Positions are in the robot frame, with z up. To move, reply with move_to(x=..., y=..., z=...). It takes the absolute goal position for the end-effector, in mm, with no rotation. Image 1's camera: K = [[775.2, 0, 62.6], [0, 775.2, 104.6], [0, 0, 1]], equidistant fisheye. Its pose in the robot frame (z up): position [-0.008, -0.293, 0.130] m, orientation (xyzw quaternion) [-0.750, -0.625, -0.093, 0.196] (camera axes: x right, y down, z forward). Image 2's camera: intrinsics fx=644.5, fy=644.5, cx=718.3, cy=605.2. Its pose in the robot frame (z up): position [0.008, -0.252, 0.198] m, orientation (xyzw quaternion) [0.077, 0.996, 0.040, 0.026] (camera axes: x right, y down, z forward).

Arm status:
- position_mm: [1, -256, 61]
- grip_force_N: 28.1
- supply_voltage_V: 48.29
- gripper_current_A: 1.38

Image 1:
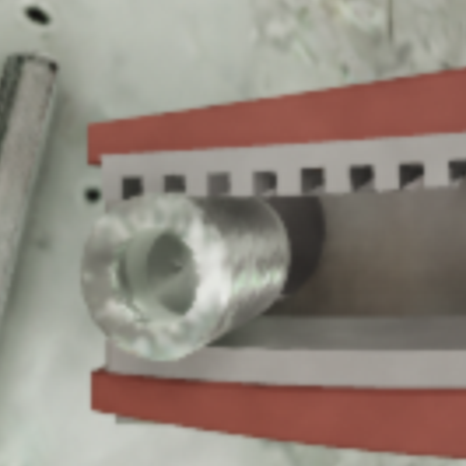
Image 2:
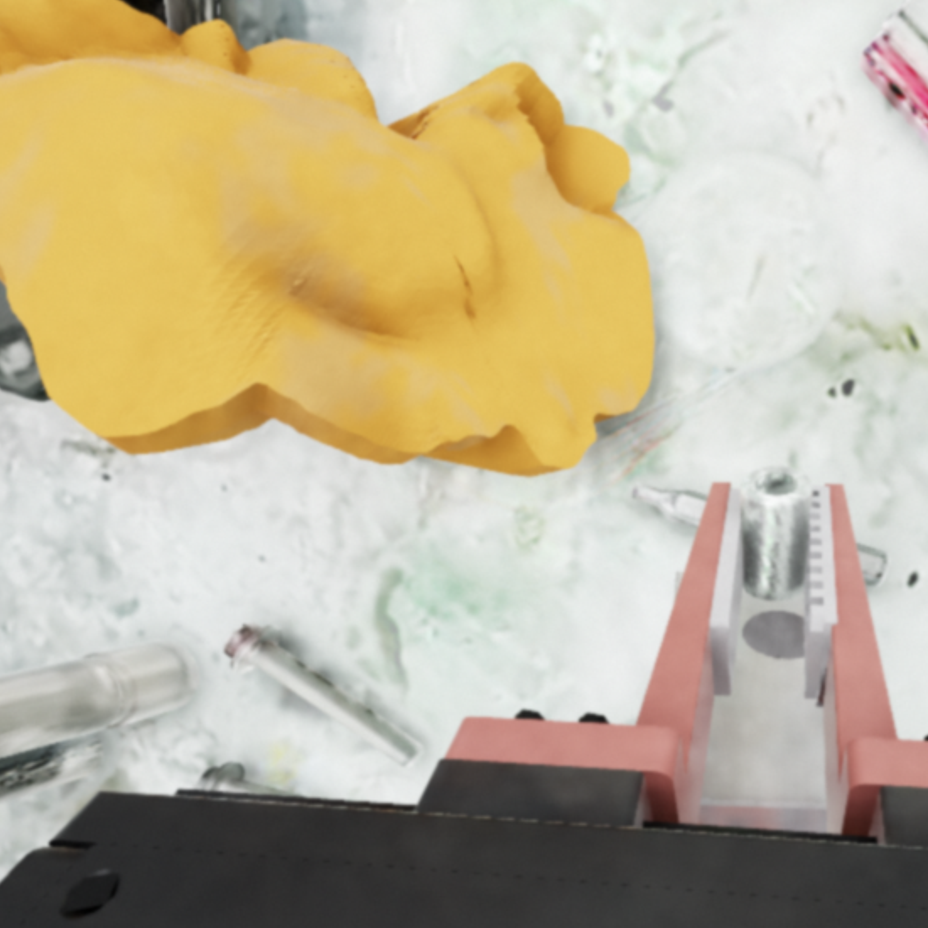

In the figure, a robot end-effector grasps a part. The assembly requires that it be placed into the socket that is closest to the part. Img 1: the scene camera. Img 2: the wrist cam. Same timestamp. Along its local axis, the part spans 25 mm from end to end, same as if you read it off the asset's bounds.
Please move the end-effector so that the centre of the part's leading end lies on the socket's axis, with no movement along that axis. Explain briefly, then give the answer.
Now at [1, -256, 61]
Move by [-4, 0, -2]
x: 1 - 4 = -3
y: -256 + 0 = -256
z: 61 - 2 = 59
=> move_to(x=-3, y=-256, z=59)
